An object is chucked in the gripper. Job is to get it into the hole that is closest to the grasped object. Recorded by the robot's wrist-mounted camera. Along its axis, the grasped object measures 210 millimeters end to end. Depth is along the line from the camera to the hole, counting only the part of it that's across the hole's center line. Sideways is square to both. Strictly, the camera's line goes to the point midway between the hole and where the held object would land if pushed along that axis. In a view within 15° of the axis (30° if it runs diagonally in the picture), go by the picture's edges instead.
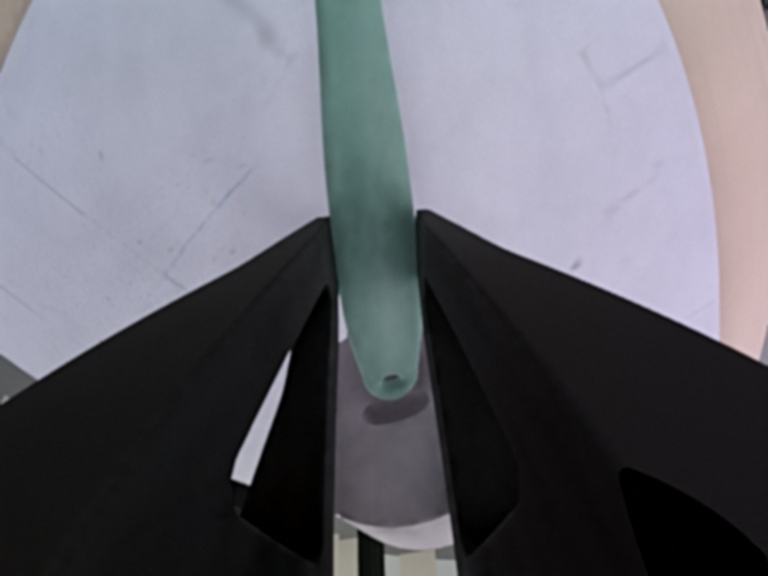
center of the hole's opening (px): (395, 407)
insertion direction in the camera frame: [0.26, 0.71, 0.66]
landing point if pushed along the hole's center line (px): (394, 401)
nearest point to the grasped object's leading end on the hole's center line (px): (393, 403)
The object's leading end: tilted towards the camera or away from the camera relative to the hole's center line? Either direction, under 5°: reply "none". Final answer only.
towards
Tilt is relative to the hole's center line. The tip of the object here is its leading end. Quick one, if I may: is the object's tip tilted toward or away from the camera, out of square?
Toward
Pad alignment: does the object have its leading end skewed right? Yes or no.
yes
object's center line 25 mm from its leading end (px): (384, 327)
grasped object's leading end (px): (392, 397)
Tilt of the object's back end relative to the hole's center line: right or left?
right
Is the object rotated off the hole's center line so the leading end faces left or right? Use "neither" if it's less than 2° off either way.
left
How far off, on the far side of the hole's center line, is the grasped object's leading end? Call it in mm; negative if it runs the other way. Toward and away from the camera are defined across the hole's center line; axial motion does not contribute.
2.1
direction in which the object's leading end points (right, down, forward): [0.09, 0.85, 0.52]
